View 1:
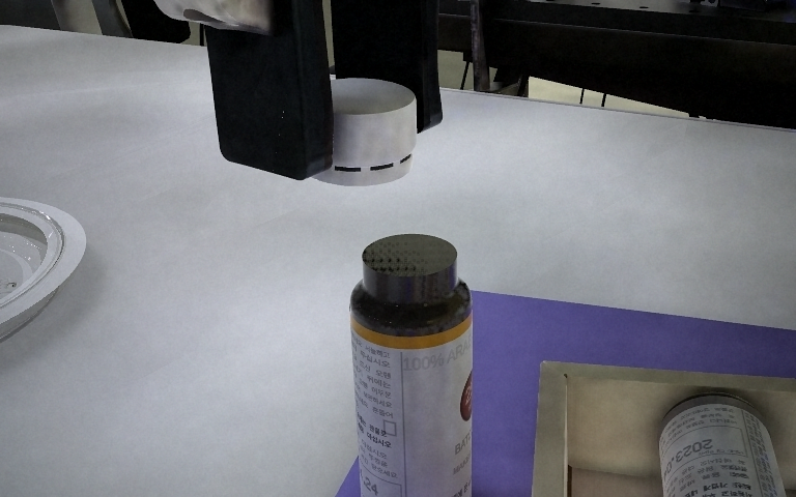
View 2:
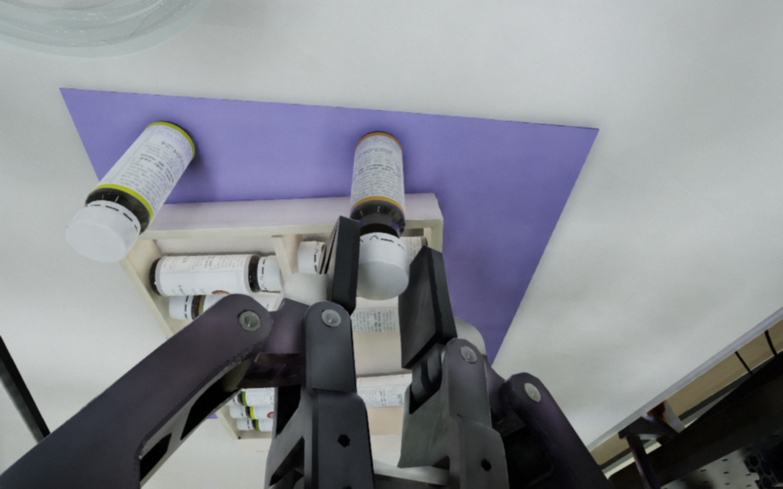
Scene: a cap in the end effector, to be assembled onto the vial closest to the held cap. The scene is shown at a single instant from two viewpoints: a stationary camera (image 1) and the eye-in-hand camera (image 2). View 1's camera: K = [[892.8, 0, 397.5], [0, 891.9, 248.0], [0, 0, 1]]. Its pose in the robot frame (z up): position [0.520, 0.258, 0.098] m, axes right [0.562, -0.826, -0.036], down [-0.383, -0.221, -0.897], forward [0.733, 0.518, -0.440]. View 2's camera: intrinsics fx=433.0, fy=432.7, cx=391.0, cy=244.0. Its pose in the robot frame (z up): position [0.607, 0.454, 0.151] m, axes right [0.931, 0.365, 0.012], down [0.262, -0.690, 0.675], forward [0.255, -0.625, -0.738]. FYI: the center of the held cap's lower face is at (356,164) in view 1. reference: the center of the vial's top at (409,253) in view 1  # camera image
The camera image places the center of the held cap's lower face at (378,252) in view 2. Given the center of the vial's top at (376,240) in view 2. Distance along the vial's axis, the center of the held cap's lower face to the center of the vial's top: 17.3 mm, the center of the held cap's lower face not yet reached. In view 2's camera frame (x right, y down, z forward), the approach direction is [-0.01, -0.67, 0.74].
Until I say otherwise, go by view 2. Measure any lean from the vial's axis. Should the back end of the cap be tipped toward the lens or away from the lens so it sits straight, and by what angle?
Toward the lens, 3°
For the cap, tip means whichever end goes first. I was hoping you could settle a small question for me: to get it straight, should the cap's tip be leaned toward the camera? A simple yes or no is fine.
No
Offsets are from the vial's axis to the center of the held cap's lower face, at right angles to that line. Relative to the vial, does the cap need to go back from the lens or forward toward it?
Back from the lens, 9.7 mm.
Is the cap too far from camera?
No
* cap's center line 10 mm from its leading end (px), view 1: (356,113)
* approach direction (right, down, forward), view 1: [0.04, 0.90, 0.44]
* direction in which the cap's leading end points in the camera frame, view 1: [-0.02, 0.89, 0.46]
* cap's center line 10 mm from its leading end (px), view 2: (377,274)
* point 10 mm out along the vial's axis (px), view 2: (376,258)
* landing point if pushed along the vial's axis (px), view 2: (378,222)
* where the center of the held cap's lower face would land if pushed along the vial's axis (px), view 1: (362,248)
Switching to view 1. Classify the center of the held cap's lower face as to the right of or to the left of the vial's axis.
left
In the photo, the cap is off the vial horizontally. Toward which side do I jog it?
The right side
